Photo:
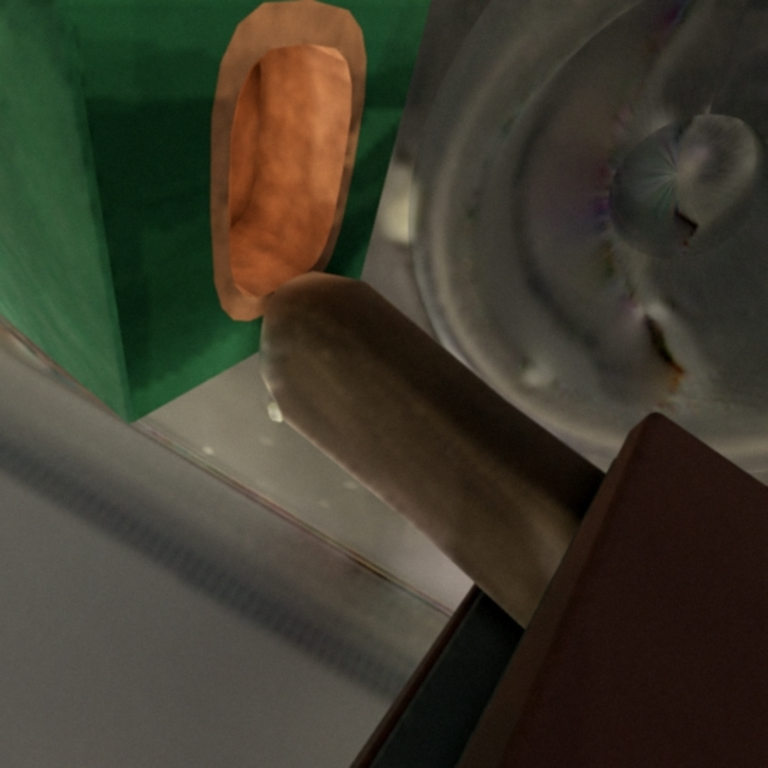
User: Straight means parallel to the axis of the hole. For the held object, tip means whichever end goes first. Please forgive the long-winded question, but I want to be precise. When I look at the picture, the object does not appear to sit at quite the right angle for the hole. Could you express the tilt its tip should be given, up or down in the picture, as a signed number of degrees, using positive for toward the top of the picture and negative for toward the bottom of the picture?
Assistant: -5°
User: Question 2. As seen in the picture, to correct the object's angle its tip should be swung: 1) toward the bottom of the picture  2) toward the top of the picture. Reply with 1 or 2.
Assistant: 1
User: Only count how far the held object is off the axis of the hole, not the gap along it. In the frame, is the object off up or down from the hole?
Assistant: down
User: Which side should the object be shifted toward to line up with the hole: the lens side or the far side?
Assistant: the lens side
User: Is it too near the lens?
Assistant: No
